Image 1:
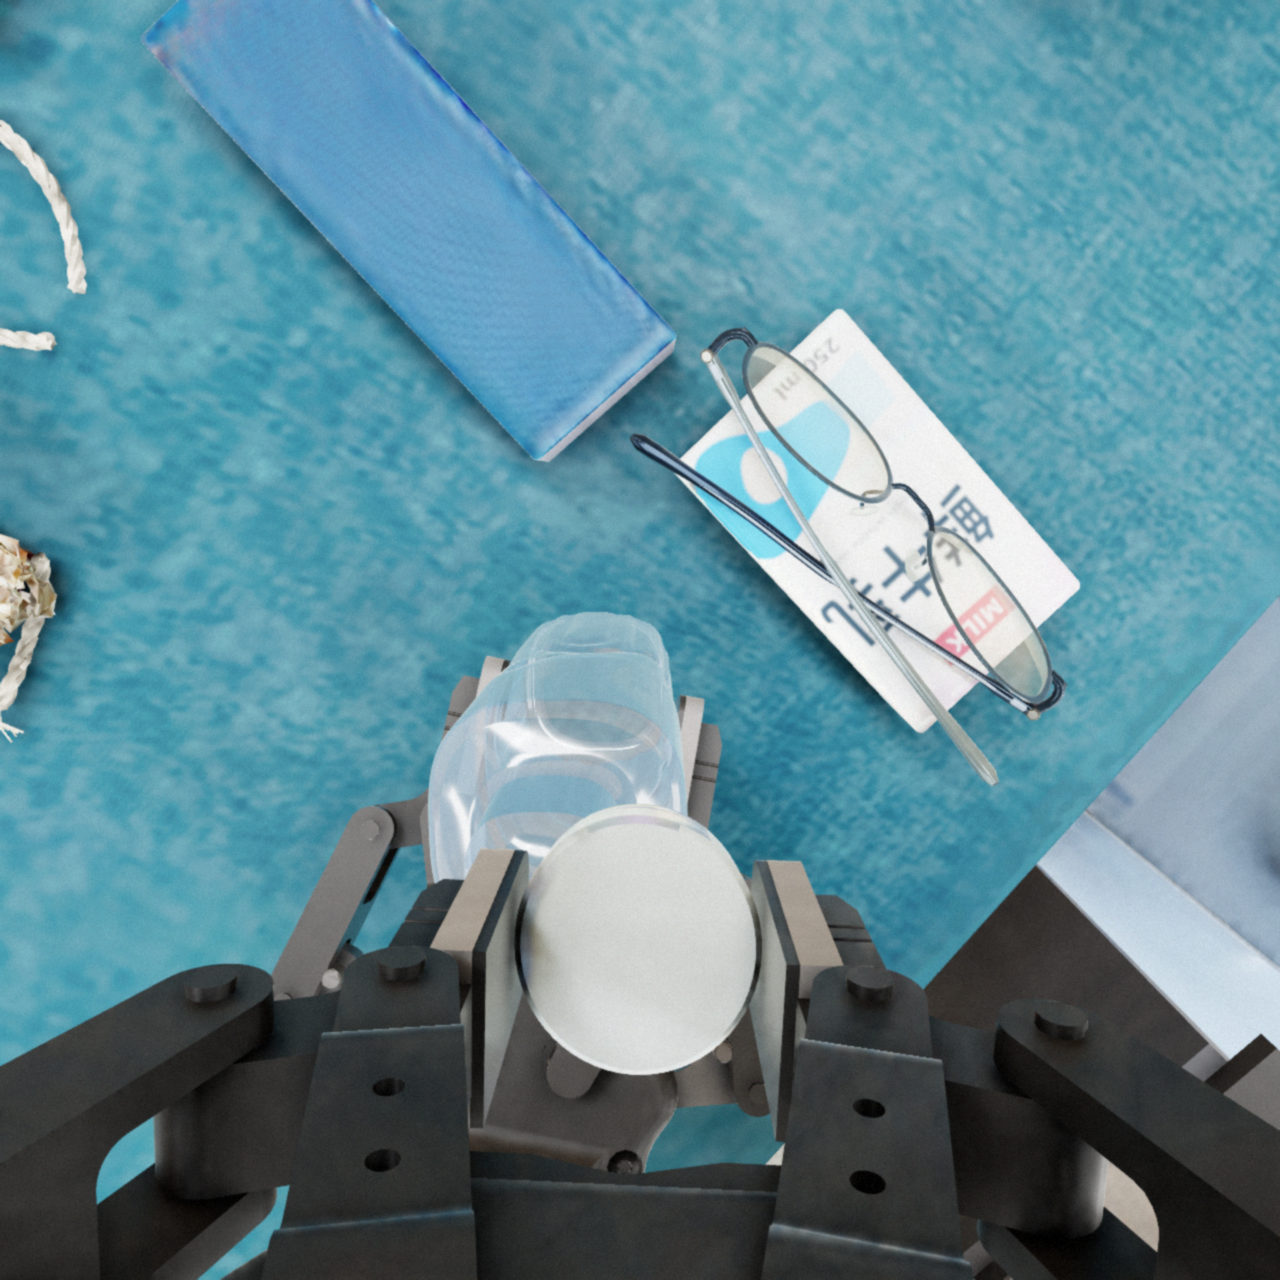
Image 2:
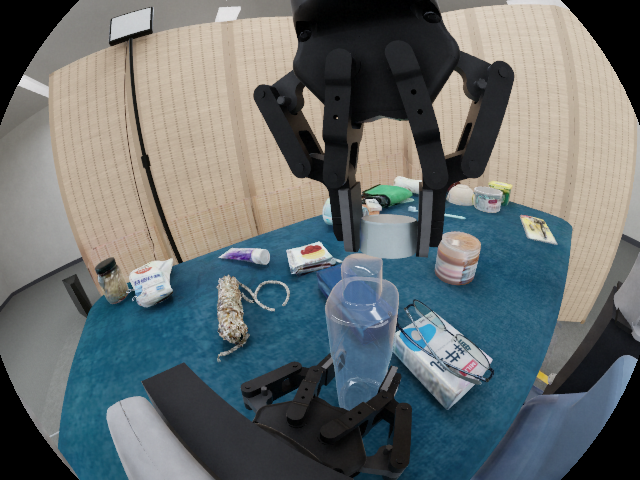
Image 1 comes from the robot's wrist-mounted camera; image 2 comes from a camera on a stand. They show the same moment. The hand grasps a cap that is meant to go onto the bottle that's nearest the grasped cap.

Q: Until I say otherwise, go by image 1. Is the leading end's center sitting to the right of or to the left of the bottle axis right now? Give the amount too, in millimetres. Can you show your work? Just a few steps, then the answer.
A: Leading end at (639, 918), bottle at (541, 889)
Gap along the axis ≈ 11.1 mm
Pushed straight on, it lands at (640, 889)
Its miss has a component of 97.8 px to the right
Scale that way ≈ 6.16 px/mm
Offset = 97.8 / 6.16 = 15.9 mm
=> 15.9 mm right
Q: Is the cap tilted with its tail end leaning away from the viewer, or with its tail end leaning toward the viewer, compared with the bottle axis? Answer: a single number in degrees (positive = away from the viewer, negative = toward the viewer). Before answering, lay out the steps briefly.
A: Leading end at (639, 918)
10 mm back along its center line: (638, 933)
If it were straight, that would be at (638, 948)
The difference has a component of 14.1 px toward the viewer
At about 6.63 px/mm, that's 14.1 / 6.63 = 2.1 mm
Its tail end leans asin(2.1 / 10) = 12° that way, so its leading end points away from the viewer
=> -12
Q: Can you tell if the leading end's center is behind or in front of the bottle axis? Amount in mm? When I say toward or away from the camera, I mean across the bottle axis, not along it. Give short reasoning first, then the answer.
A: Image 1: leading end at (639, 918), bottle at (541, 889)
Image 2: leading end at (387, 249), bottle at (361, 263)
Let g be the gap along the axis, d the offset away from image 1's camera, and s the offset to the right in image 1
s ≈ 15.9 mm
In image 1 it looks 0.4 mm out along the axis: 0.4 g + 0.91 d - 0.11 s = 0.4
In image 2 it looks 7.7 mm out along the axis: 0.85 g - 0.49 d - 0.19 s = 7.7
Solving: g = 11.1 mm, d = -2.5 mm
=> 2.5 mm in front
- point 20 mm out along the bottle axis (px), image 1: (526, 945)
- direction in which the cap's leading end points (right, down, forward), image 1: [0.00, 0.06, 1.00]
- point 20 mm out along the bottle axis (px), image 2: (360, 234)
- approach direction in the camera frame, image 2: [0.12, 0.90, 0.43]
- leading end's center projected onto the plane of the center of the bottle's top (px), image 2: (387, 265)
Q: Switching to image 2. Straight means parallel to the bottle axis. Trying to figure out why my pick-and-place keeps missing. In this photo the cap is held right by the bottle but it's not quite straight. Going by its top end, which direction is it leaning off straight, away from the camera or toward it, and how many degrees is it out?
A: Away from the camera, 12°
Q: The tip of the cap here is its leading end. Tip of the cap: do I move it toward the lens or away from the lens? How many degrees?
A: Away from the lens, 12°
